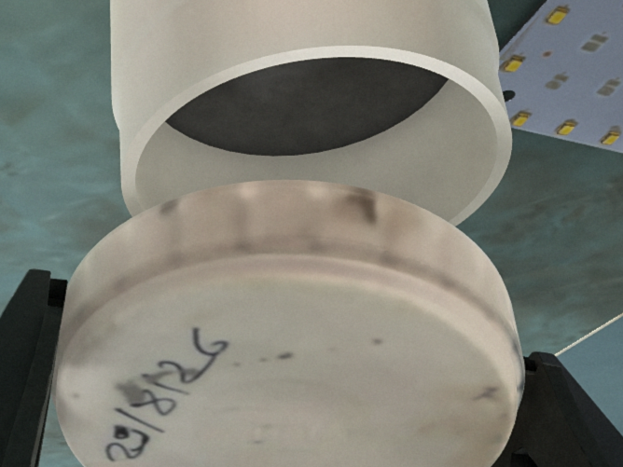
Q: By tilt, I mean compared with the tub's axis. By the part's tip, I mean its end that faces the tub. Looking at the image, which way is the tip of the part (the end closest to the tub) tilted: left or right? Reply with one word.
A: right

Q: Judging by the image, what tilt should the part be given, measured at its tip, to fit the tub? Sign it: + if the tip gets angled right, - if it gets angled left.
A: -4°

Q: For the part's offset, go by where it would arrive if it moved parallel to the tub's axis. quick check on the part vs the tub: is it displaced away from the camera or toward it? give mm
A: away from the camera, 13.0 mm

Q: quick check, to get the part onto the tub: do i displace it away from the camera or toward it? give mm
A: toward the camera, 13.0 mm

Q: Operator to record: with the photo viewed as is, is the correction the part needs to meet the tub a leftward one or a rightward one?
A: Rightward

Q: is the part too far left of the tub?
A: yes

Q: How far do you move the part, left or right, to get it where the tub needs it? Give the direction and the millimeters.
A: 7.0 mm right

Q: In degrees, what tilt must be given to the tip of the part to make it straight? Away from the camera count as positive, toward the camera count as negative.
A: -12°
